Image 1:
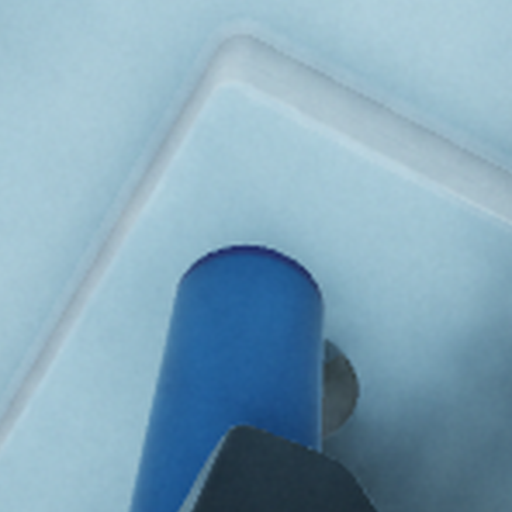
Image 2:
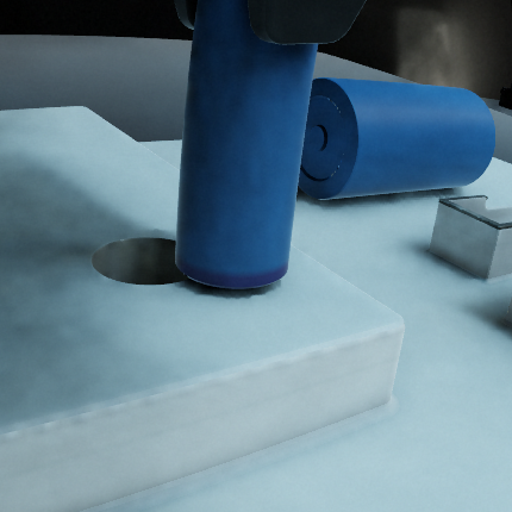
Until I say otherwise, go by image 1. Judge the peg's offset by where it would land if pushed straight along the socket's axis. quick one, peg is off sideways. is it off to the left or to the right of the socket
to the left
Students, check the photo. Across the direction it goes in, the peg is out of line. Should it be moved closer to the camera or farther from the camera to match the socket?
Farther
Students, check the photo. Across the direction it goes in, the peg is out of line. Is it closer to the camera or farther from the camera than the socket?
Closer
